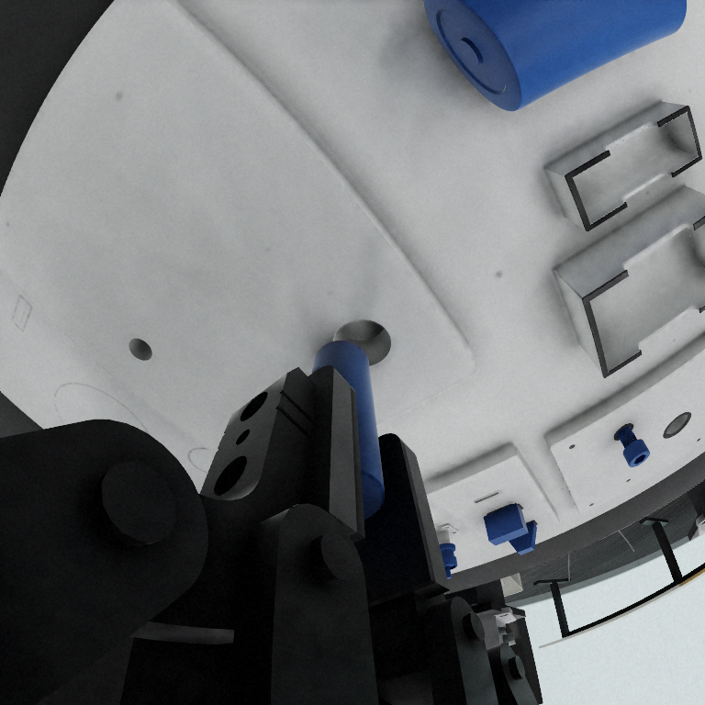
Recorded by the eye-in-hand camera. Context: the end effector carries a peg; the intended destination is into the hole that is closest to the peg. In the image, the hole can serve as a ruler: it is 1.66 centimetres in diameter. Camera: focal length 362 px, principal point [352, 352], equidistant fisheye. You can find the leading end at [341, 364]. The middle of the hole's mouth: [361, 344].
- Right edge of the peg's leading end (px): [368, 364]
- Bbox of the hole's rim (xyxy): [333, 320, 390, 366]
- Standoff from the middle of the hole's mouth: 4.4 mm
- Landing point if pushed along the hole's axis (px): [341, 355]
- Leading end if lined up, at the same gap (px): [362, 353]
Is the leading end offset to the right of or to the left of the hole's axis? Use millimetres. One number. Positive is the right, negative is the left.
-6.0
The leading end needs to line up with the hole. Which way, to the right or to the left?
Right
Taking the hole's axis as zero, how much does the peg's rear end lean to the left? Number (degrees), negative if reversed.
-1
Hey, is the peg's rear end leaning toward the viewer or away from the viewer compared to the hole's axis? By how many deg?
Toward, 11 degrees
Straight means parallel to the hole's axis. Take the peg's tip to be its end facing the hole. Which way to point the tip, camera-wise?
Toward the camera.
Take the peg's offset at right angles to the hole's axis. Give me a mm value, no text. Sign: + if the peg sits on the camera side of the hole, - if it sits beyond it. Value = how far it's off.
-3.9
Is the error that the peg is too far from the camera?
Yes
